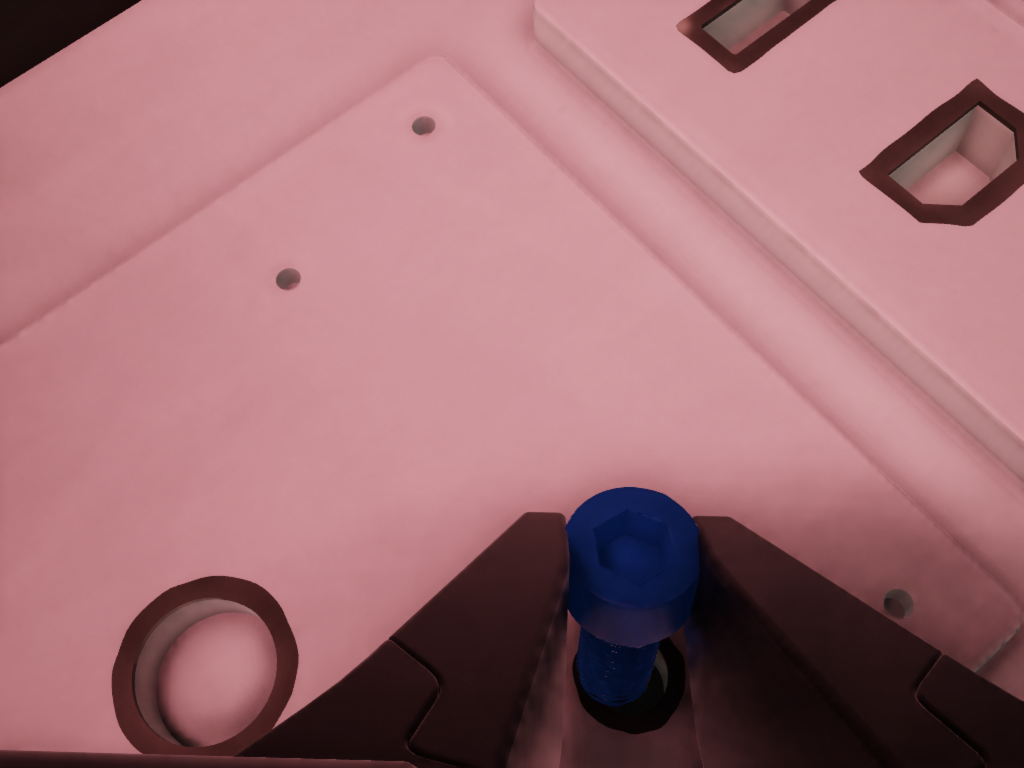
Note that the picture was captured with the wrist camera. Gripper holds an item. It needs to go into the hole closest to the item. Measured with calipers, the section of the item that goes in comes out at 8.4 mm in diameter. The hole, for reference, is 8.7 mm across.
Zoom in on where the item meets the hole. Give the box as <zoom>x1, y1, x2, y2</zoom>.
<zoom>480, 500, 740, 760</zoom>
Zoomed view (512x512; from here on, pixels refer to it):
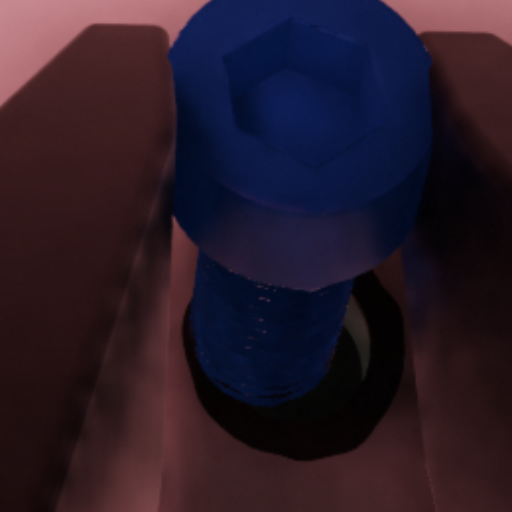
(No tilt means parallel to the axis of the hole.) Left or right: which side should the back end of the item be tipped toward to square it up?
Left
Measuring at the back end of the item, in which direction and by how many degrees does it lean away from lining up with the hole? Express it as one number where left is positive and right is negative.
-4°
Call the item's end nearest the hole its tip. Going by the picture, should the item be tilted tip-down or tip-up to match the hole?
tip-up
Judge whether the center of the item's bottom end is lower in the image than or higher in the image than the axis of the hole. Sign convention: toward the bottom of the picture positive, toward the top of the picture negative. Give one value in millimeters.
0.0
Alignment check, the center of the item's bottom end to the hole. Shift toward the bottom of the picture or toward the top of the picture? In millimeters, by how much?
0.0 mm
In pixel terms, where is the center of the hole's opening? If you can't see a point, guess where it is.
(293, 342)
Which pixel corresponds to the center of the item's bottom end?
(261, 335)
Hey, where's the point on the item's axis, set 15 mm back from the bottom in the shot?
(282, 217)
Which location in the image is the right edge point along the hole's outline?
(371, 341)
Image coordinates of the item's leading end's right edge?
(336, 336)
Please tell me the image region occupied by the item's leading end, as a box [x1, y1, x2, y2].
[188, 267, 335, 406]
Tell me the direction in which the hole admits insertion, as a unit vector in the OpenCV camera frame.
[0.07, 0.41, 0.91]
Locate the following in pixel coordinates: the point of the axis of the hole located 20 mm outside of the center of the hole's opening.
(304, 270)
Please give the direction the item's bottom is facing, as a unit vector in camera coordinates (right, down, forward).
[0.00, 0.61, 0.79]
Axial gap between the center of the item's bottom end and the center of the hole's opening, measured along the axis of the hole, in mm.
Unclear when looking along the axis: about 0 to 11 mm. A side view would help.
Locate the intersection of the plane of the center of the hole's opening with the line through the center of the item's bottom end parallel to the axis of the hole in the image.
(261, 342)
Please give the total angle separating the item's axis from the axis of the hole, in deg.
14
